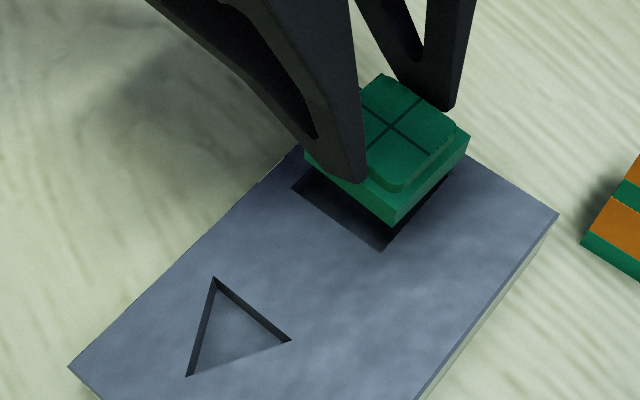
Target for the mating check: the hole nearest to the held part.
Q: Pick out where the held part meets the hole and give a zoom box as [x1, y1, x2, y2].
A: [210, 0, 540, 330]
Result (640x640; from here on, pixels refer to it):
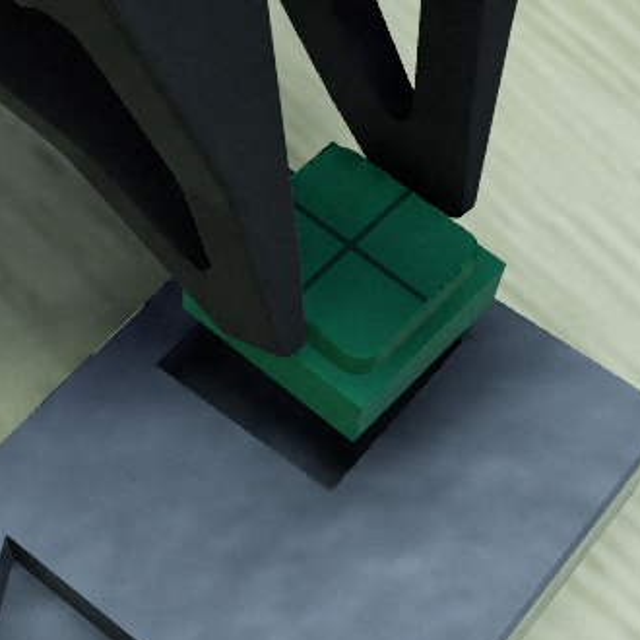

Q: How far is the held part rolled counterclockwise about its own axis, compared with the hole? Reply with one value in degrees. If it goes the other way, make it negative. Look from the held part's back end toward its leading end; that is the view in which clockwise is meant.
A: -3

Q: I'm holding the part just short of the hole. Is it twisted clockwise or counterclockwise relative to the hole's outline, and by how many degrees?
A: Clockwise, 3 degrees.

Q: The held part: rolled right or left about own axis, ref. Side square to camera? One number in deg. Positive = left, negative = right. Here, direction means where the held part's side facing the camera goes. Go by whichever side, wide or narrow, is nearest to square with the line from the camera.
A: +31

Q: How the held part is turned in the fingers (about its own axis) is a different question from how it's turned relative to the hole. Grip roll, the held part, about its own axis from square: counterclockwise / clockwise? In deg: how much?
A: 4 deg counterclockwise

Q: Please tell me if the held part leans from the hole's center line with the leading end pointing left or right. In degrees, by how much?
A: 2 deg left

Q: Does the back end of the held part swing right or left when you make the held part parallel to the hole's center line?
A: left

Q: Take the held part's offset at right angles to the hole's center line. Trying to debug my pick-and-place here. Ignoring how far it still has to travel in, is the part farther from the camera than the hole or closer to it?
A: Farther

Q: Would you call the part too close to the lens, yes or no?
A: No

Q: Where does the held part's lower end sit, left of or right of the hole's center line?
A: right

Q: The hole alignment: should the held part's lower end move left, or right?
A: left
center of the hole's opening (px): (310, 352)
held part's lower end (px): (338, 304)
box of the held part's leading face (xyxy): [182, 180, 493, 442]
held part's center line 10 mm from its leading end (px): (346, 263)
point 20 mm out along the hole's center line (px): (318, 273)
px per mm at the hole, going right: 6.8
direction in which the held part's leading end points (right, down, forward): [-0.03, 0.50, 0.86]
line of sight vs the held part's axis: 34 deg
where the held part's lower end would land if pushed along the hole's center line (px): (333, 339)
